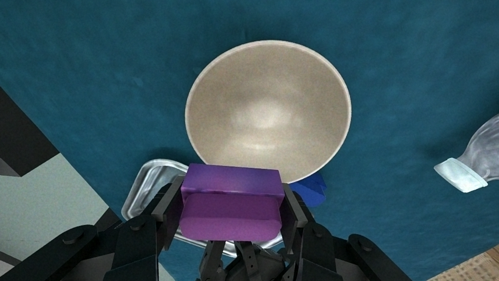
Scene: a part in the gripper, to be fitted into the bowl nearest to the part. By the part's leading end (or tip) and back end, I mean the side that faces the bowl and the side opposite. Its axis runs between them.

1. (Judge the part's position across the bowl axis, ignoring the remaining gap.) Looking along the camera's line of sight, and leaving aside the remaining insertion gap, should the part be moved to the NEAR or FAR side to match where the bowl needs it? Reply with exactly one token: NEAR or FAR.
NEAR

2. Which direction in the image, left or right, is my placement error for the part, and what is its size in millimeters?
Left, 21.3 mm

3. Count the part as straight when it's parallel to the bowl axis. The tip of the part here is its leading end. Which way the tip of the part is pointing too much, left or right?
It points too much to the left.

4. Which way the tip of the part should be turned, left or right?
It should be turned to the right.

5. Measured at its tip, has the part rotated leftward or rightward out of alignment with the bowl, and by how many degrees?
Leftward, 4°
